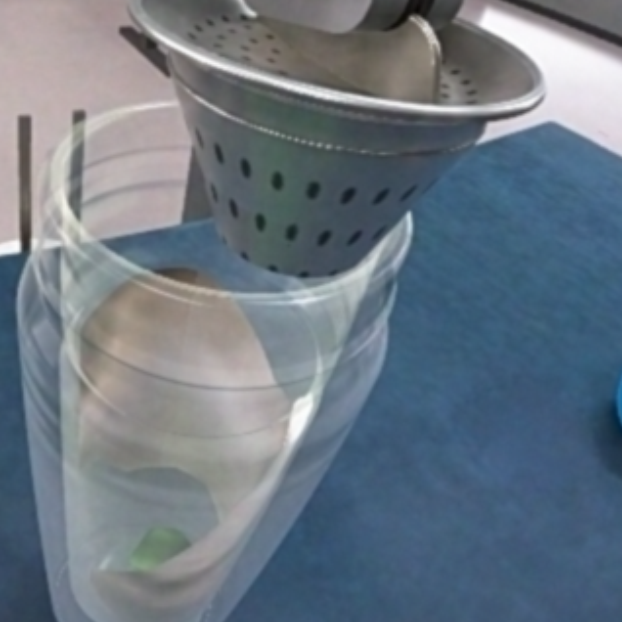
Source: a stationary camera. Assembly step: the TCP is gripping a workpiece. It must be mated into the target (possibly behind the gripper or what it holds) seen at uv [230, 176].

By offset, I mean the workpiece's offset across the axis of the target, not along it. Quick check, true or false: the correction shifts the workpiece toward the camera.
False
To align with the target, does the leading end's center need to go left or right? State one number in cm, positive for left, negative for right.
0.97
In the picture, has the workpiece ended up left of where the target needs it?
No
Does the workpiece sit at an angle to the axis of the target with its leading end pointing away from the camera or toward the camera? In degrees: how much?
toward, 1 degree
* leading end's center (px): (292, 227)
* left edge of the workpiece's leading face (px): (210, 209)
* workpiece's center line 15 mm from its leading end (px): (319, 121)
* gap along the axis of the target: 0.18 cm
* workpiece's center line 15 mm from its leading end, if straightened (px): (318, 122)
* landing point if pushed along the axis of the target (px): (289, 238)
